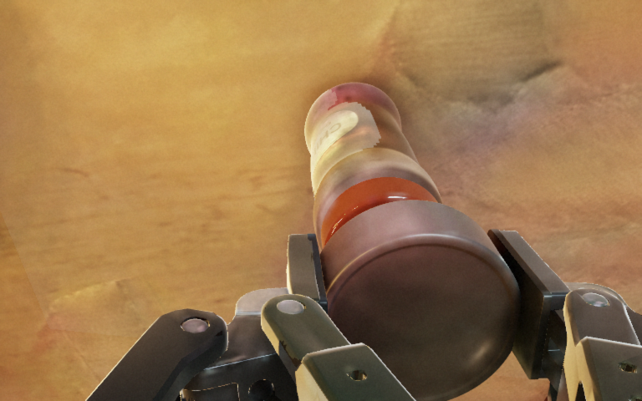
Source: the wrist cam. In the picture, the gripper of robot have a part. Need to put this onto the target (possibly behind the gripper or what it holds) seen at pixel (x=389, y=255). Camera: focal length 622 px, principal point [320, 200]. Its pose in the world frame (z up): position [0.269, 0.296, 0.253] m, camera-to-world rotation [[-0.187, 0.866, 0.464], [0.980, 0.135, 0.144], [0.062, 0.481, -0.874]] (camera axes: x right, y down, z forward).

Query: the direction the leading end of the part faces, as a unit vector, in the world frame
[0.07, 0.01, -1.00]
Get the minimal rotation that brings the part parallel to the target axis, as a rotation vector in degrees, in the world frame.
[0, 4, 0]
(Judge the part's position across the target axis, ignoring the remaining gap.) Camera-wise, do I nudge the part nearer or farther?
farther
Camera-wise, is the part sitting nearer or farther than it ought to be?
nearer
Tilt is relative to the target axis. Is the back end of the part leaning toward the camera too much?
Yes
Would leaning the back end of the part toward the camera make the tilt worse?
Yes
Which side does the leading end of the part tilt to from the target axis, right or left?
left
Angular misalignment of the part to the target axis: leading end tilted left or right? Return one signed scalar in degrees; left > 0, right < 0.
+1.6
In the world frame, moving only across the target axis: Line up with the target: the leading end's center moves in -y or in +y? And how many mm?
+y, 2.6 mm
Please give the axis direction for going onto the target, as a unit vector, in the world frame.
[0.00, 0.00, -1.00]
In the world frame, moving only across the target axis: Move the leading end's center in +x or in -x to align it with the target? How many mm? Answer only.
+x, 9.0 mm
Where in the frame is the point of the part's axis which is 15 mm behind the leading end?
[417, 318]
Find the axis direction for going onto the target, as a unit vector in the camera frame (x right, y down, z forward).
[-0.06, -0.48, 0.87]
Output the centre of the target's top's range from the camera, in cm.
19.4 cm
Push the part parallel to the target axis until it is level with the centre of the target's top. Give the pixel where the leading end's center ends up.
[388, 229]
